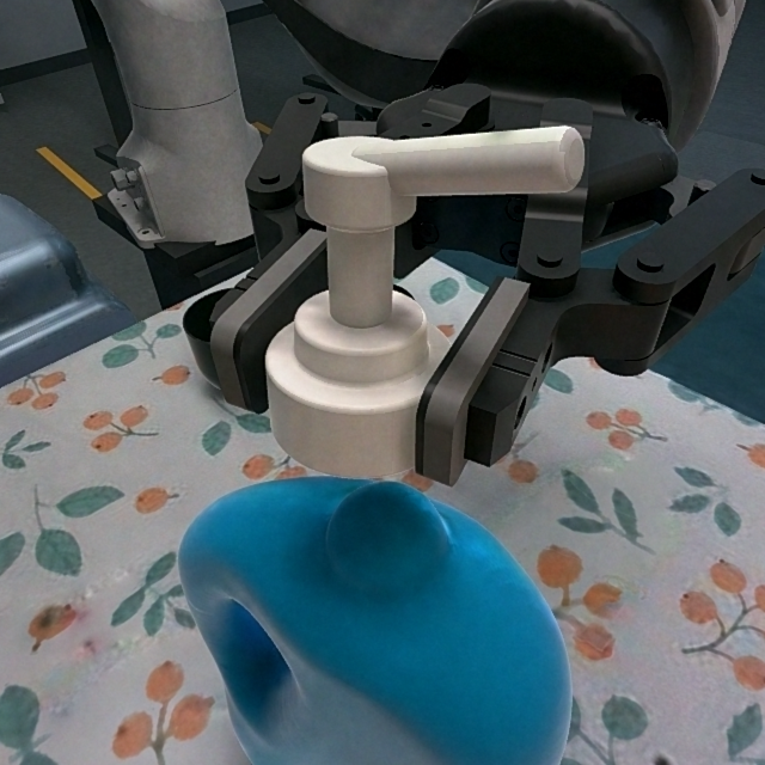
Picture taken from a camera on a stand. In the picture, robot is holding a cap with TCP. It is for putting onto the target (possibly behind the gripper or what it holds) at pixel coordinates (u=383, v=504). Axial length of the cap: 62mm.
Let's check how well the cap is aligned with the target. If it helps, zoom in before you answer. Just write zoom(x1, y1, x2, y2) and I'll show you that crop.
zoom(200, 170, 580, 550)
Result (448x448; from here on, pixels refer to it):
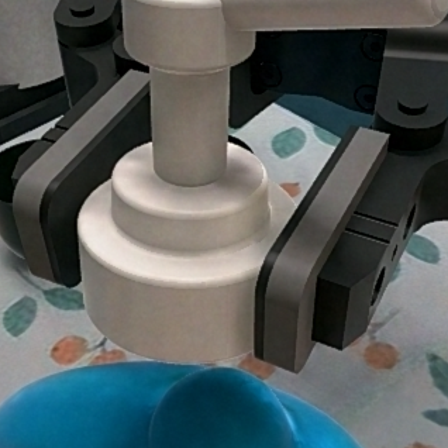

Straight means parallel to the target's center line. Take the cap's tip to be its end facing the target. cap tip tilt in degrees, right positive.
-3.9

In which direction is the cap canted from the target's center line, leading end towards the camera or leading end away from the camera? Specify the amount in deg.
Towards, 5.6 deg

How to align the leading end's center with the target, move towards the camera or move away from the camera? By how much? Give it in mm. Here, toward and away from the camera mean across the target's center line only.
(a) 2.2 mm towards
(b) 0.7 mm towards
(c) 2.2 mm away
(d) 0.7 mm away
c

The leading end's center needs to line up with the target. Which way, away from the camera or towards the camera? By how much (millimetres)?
Away, 2.2 mm

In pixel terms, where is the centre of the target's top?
(216, 394)

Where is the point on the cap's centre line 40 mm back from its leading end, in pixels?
(189, 73)

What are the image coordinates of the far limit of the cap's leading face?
(185, 233)

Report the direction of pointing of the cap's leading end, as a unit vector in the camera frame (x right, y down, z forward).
[-0.01, 0.81, 0.59]

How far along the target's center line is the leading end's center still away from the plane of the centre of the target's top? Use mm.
31.4 mm

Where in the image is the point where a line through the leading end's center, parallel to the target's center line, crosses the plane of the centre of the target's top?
(201, 404)
